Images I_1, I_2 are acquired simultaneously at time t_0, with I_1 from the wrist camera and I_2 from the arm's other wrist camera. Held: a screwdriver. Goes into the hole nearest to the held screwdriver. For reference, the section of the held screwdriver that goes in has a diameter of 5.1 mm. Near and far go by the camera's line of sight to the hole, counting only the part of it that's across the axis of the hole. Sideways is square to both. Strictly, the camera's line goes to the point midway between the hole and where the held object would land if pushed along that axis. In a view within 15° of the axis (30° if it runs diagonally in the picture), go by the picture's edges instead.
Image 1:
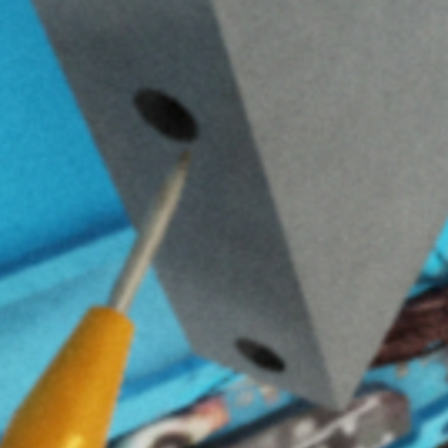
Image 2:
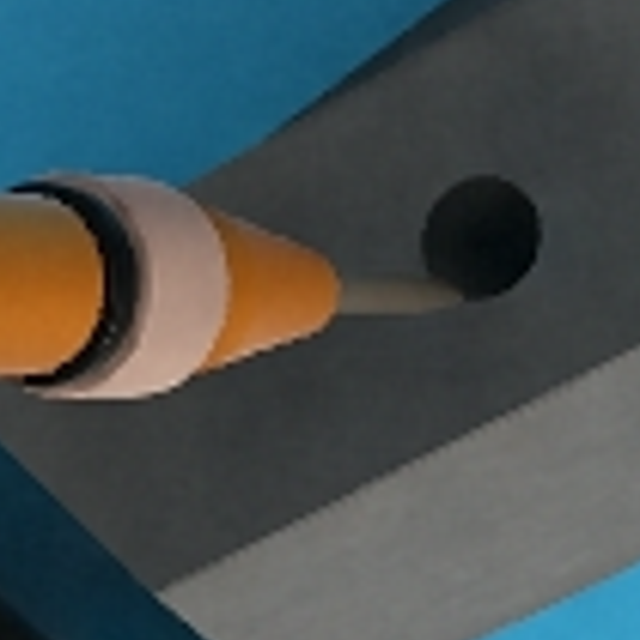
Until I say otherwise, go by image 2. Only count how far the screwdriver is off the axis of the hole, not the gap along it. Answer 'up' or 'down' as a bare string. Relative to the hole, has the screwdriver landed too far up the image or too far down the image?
down

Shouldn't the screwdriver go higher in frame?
Yes

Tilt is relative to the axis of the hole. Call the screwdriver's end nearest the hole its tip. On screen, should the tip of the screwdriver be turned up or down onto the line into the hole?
down

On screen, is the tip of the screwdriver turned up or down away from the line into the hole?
up
